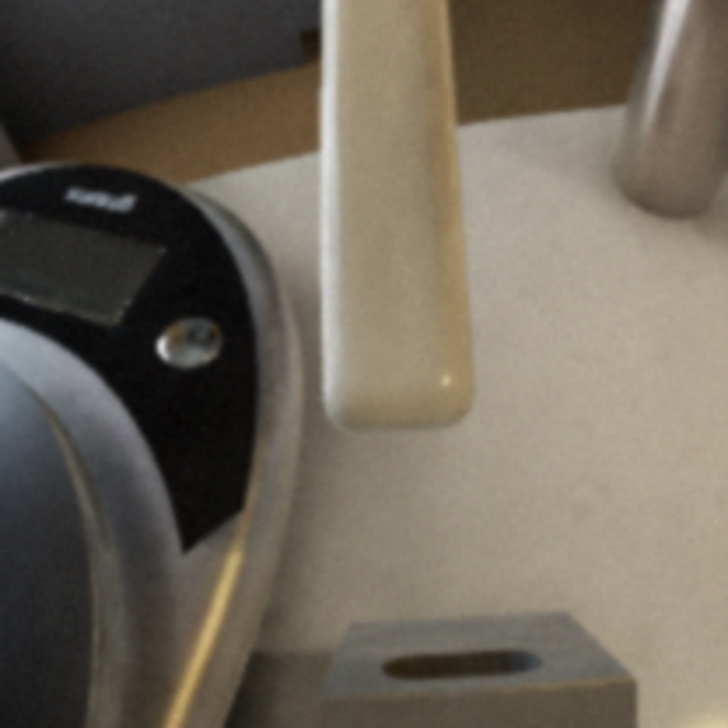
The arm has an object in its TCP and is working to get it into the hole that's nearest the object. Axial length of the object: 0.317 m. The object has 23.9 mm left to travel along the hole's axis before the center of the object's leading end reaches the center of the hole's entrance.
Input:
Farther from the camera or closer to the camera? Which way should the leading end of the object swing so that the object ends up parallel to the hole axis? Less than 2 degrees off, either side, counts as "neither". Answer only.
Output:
Farther
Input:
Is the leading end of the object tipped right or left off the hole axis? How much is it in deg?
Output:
Right, 1 degree
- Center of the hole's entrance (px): (462, 664)
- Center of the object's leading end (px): (401, 431)
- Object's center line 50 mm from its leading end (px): (383, 33)
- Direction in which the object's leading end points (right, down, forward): [0.07, 0.99, -0.09]
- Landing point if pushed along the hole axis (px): (414, 667)
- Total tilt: 9 degrees
